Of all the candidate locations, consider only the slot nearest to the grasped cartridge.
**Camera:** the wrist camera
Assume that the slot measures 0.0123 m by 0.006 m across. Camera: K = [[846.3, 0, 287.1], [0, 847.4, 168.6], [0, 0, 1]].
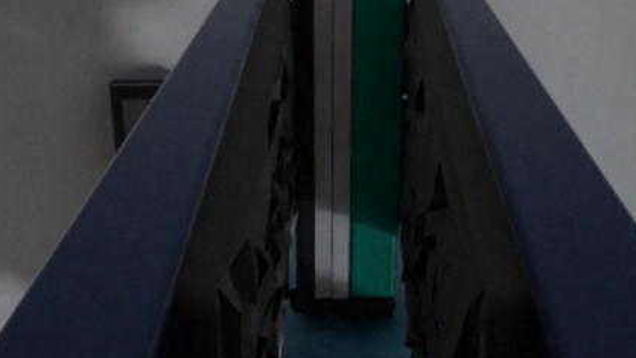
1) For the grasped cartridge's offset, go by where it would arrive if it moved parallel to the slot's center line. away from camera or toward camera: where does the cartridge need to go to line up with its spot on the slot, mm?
away from camera, 2.3 mm

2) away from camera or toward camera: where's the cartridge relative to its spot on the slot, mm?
toward camera, 2.3 mm

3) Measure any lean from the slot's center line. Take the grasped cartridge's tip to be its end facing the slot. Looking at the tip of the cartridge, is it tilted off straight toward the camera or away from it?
Away

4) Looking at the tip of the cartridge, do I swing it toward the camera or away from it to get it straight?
Toward

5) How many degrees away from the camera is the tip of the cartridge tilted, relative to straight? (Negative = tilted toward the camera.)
2.3°
